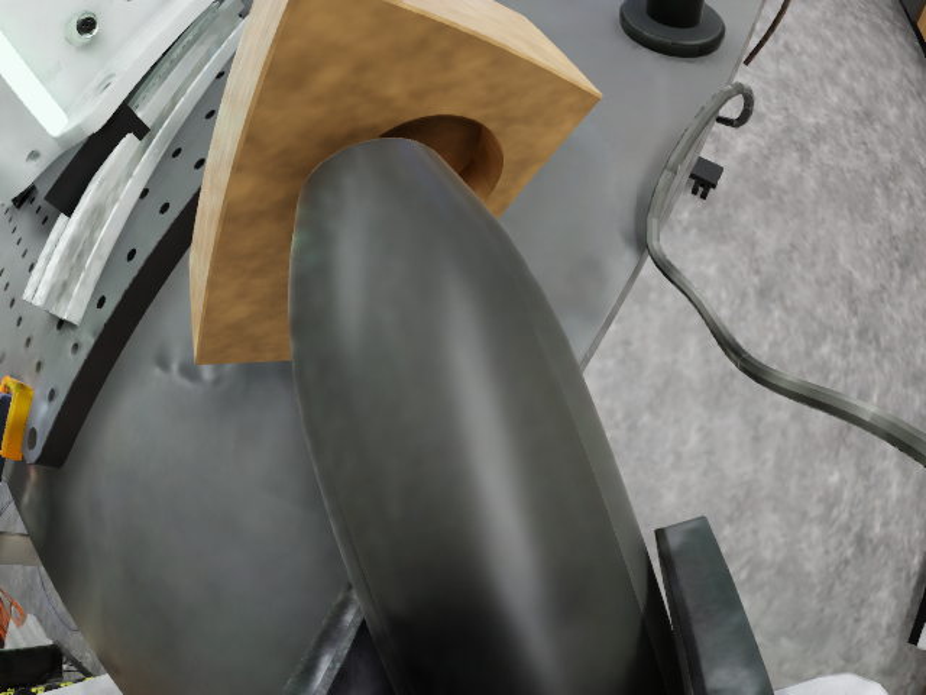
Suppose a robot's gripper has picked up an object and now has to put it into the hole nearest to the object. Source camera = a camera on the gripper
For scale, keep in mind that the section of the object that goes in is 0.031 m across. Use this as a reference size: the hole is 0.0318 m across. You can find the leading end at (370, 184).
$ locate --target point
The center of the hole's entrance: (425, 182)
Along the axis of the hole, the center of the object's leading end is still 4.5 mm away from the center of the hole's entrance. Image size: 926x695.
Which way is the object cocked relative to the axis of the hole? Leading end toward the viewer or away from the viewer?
Toward
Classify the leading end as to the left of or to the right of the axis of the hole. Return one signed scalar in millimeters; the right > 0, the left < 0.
-9
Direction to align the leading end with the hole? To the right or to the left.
Right
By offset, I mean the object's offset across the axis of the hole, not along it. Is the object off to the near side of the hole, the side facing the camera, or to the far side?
near
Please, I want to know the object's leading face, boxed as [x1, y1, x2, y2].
[297, 132, 441, 227]
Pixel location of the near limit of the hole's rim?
(405, 121)
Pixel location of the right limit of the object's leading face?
(440, 159)
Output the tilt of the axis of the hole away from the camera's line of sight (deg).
47
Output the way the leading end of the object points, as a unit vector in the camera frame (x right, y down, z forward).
[-0.33, -0.91, 0.25]
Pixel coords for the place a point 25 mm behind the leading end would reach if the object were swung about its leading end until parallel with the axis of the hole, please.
(412, 305)
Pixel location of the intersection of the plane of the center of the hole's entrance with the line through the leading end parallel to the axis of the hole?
(364, 167)
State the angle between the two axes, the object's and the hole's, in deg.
8
